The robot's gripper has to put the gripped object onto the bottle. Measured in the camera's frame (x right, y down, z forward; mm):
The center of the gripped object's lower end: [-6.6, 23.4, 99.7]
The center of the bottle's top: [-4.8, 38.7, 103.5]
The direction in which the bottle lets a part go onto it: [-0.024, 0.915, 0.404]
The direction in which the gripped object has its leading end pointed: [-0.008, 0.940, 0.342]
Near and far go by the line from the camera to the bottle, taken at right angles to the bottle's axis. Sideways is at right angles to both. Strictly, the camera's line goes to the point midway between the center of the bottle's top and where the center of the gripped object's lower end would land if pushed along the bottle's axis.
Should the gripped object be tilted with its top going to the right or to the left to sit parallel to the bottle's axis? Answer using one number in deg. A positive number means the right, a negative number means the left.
1
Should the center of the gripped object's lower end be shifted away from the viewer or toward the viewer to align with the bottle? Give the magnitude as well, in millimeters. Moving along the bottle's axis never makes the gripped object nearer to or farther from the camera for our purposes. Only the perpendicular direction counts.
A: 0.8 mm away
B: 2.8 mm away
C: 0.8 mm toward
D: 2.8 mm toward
D
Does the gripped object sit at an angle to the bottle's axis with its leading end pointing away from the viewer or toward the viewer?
toward
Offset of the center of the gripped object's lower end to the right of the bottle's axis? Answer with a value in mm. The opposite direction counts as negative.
-2.0
